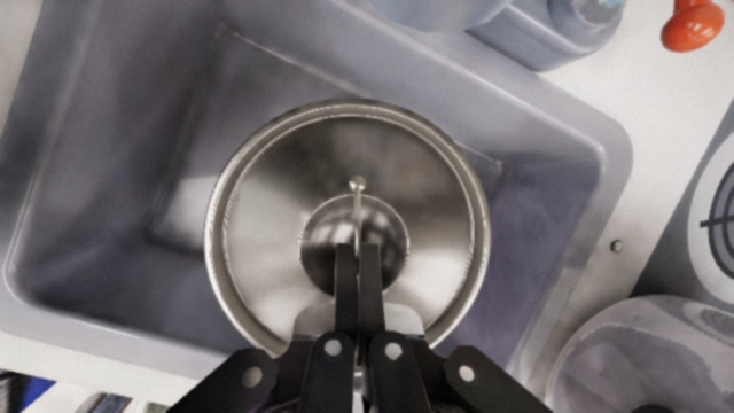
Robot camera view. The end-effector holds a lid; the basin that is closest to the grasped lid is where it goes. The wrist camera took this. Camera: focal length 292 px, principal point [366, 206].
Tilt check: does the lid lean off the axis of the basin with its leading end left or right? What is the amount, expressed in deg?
right, 3°

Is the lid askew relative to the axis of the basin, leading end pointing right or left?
right

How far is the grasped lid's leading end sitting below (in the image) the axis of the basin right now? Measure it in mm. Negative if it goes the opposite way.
12

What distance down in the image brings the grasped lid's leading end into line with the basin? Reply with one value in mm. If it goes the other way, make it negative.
-12

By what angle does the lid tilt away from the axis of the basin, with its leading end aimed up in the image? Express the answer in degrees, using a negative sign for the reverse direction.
-1

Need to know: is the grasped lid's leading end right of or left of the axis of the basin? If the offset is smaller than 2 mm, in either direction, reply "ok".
right

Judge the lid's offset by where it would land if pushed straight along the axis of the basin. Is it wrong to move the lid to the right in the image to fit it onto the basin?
Yes
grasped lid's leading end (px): [353, 242]
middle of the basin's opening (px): [346, 216]
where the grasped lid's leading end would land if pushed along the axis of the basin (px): [353, 241]
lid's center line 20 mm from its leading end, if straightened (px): [359, 257]
